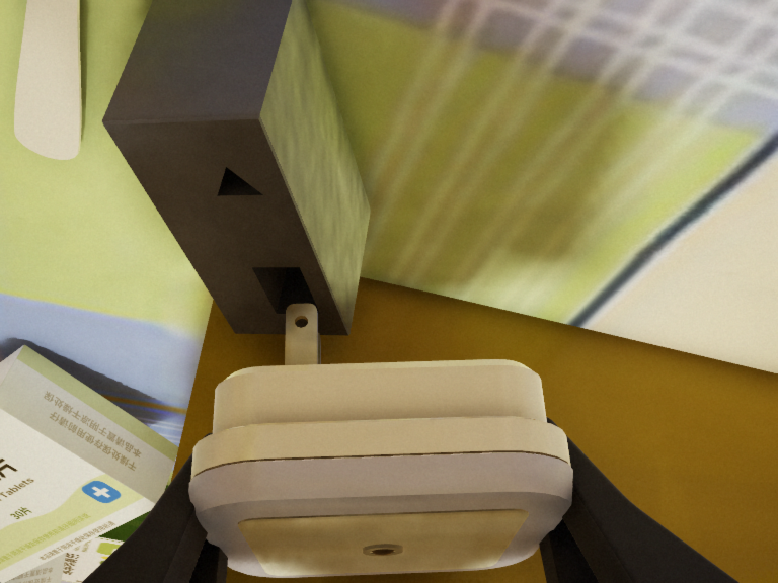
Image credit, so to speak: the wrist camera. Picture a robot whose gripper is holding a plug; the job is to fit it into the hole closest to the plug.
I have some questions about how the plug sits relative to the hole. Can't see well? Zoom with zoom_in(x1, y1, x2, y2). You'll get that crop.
zoom_in(40, 173, 450, 583)
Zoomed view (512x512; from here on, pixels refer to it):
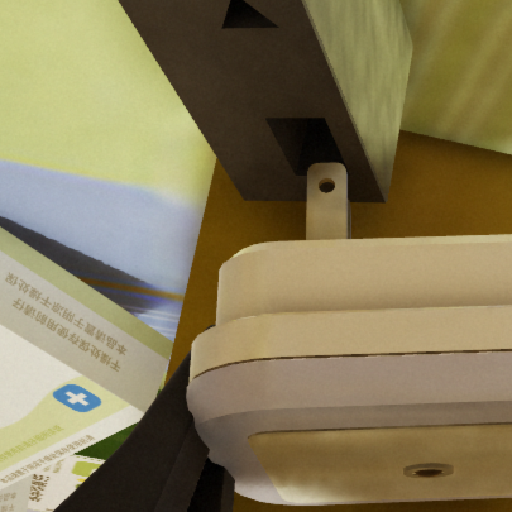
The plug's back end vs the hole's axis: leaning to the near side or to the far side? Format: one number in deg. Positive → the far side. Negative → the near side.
2
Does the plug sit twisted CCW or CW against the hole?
It sits twisted 11° CW.
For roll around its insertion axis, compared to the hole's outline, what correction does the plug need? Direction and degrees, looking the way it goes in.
Counterclockwise 11°
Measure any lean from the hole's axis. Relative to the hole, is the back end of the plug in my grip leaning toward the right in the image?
Yes
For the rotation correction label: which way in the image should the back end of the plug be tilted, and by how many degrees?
Left, 10°
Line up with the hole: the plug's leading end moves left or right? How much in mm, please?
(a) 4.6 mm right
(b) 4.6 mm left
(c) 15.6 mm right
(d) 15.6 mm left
b
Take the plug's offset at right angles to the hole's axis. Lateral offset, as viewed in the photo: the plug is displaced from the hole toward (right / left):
Right
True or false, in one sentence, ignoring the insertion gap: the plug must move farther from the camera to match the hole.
False, it must not move farther from the camera.
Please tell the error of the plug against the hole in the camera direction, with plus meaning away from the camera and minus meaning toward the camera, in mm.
+2.6 mm
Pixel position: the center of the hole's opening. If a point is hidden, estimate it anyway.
(309, 148)
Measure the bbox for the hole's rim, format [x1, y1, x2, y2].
[264, 117, 350, 176]
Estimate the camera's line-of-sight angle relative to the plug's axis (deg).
63 degrees
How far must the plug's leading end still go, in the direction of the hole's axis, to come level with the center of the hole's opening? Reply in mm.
4.2 mm
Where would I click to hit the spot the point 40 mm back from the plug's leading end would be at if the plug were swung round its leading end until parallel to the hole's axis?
(283, 408)
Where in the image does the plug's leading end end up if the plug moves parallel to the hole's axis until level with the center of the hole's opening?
(334, 161)
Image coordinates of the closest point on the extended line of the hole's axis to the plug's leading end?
(304, 168)
